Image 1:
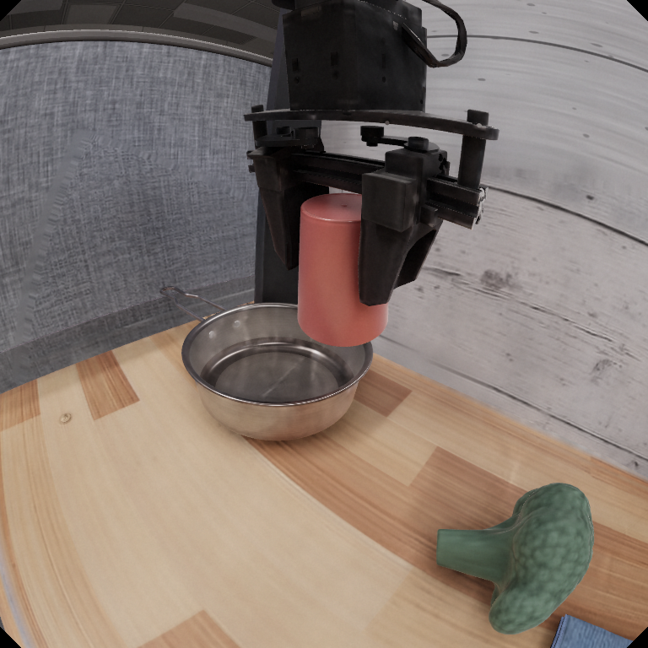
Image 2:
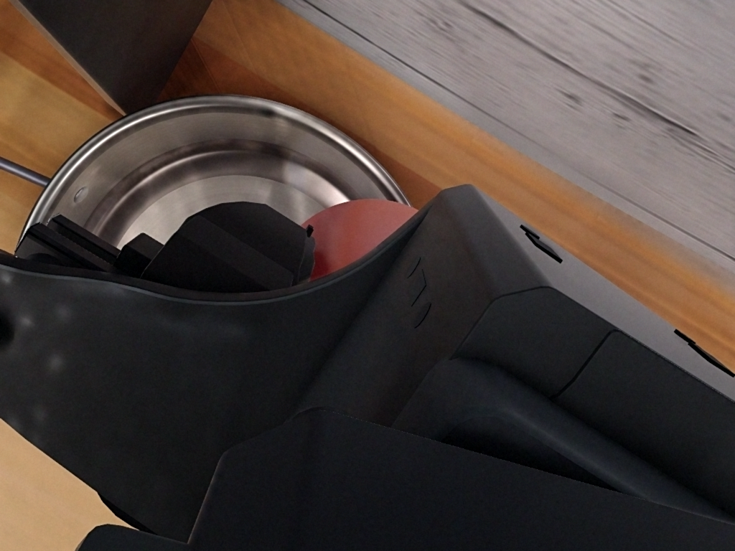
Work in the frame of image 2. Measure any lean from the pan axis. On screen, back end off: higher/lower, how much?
Lower, 15°
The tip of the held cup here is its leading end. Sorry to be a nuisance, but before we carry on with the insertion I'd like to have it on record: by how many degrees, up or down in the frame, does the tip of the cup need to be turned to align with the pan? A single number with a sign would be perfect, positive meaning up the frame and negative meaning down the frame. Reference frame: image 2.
-15°
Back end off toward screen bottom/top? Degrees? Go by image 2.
Toward screen bottom, 15°
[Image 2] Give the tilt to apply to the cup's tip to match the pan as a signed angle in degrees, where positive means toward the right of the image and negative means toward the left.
-3°
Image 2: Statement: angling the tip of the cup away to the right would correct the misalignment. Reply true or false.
false
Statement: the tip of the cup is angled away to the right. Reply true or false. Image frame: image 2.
true
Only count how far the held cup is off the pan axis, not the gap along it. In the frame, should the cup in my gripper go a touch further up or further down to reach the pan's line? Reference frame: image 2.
down
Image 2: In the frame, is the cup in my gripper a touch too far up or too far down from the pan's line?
up
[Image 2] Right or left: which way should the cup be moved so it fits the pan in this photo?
left
